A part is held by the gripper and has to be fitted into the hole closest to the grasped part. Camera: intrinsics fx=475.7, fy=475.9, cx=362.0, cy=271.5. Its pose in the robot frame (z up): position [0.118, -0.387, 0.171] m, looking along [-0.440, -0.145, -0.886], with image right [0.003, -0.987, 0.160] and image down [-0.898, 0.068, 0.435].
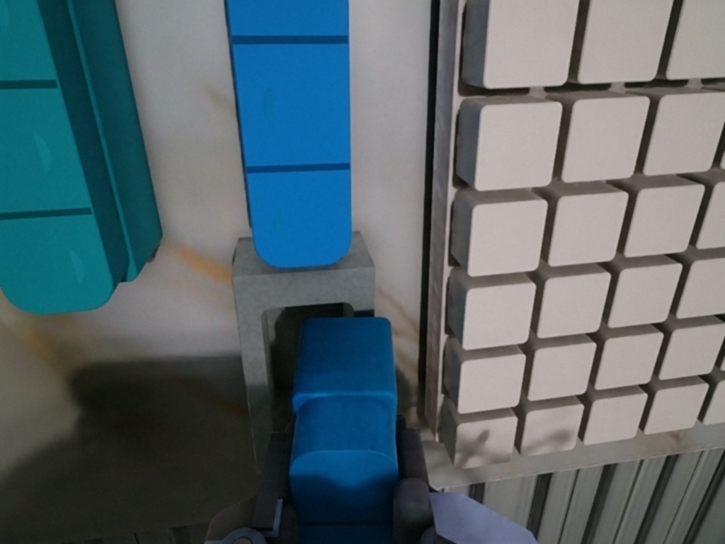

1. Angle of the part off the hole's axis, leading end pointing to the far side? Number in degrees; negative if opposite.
-3
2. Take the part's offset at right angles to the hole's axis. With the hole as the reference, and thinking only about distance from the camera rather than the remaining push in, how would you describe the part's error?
Further from the camera than the target
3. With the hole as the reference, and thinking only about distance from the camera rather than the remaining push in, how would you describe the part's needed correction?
Closer to the camera
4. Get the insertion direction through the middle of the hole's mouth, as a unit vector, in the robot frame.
[0.00, 0.00, -1.00]
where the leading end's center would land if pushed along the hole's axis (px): [346, 375]
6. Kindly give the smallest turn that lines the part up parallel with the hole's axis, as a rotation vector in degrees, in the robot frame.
[8, 4, 0]
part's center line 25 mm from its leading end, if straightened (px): [357, 431]
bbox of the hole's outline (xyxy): [259, 301, 354, 444]
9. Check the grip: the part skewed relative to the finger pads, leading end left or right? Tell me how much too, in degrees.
0°
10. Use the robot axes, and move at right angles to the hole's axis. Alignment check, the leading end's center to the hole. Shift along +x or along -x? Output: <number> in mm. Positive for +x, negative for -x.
0.9
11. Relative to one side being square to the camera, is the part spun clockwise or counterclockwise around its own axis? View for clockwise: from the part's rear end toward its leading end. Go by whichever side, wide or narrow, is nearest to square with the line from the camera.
counterclockwise
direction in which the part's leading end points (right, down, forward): [-0.01, -0.50, 0.86]
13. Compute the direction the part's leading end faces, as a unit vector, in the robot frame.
[0.07, -0.15, -0.99]
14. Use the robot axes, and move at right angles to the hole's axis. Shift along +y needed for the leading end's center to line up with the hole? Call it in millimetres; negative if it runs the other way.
13.8
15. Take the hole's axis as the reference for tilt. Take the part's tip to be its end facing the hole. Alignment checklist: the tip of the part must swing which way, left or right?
left
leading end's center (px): [347, 384]
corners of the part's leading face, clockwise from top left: [300, 317], [391, 316], [387, 440], [310, 441]
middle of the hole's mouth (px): [311, 377]
